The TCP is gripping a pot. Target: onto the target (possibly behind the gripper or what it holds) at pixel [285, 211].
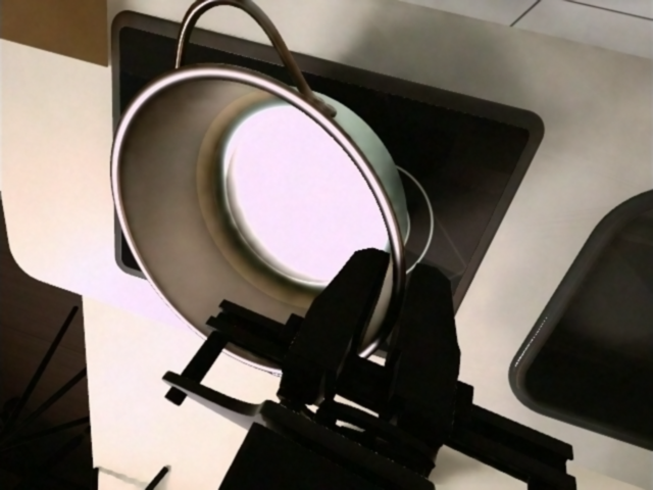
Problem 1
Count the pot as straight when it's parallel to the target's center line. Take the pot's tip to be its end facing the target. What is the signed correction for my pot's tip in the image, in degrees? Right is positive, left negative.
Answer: -12°
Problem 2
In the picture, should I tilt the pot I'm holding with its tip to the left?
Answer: Yes
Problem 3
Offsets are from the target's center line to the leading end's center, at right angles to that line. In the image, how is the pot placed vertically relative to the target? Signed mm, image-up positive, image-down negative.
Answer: +14.7 mm
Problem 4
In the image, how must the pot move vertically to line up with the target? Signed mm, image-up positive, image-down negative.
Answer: -14.7 mm
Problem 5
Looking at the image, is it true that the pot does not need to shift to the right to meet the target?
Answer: Yes
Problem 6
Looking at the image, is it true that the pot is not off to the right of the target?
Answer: No
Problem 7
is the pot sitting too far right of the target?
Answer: yes
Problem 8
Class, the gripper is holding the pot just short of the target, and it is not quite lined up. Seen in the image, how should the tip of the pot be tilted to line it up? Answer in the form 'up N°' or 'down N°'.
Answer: down 8°
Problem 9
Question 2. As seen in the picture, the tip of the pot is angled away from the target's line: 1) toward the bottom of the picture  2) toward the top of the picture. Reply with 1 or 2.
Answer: 2
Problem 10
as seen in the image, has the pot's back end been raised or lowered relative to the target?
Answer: it's been lowered.
